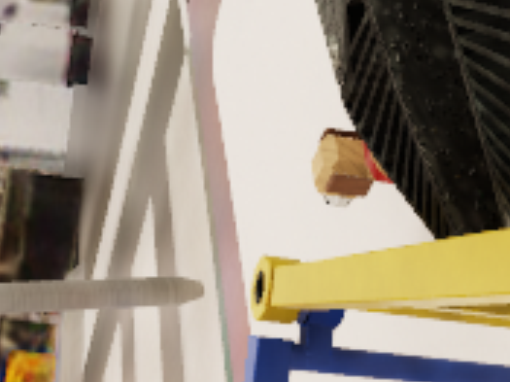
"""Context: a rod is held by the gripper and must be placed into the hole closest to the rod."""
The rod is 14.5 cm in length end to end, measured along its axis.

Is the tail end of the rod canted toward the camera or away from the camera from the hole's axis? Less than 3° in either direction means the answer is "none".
toward
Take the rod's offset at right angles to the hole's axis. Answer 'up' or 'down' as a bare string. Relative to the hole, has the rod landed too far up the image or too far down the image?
down
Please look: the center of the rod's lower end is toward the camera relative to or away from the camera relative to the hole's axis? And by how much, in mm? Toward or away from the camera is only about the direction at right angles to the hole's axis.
Unclear from this view: probably between 5 mm toward and 5 mm away. I'd look again from closer, or from another side.
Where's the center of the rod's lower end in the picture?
x=200, y=289
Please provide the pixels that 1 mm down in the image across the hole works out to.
4.7
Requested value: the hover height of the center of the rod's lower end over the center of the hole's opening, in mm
13 mm
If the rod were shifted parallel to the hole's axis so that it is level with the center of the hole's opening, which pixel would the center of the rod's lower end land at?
x=263, y=297
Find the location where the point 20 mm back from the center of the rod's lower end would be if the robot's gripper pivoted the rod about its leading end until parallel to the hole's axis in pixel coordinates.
x=105, y=278
